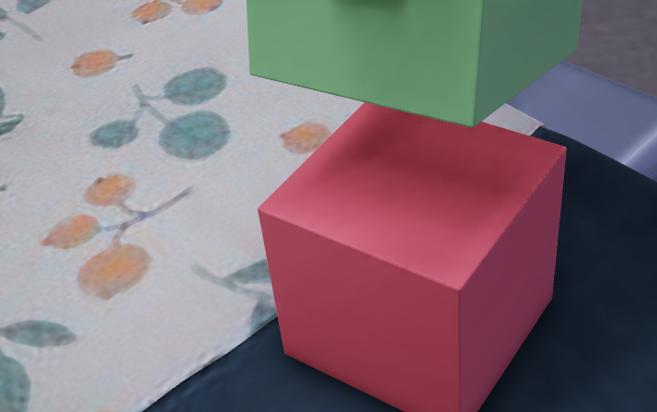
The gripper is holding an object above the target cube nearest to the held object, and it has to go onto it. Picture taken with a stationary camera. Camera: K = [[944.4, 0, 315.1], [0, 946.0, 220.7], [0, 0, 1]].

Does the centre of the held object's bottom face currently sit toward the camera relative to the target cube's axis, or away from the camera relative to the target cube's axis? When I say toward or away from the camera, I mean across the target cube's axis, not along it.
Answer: away
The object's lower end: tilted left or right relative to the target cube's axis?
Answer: left
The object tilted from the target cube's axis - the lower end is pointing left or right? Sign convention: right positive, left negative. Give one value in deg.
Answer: -4
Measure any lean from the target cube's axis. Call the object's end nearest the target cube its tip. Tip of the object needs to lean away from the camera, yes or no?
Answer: Yes
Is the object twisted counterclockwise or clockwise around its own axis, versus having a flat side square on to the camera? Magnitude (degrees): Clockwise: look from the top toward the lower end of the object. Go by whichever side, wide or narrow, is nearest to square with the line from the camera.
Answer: 29° clockwise
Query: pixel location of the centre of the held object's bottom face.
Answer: [416, 62]
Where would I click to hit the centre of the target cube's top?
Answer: [413, 176]
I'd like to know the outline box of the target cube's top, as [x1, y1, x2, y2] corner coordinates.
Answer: [254, 87, 568, 291]
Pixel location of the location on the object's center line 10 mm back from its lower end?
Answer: [418, 29]
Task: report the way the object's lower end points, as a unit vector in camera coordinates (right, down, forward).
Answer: [0.02, 0.88, 0.48]
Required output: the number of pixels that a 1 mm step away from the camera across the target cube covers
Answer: 2.1
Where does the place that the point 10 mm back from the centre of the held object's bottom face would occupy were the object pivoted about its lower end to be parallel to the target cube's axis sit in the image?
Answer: [415, 33]
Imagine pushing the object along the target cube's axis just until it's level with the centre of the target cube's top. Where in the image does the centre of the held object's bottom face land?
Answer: [420, 155]
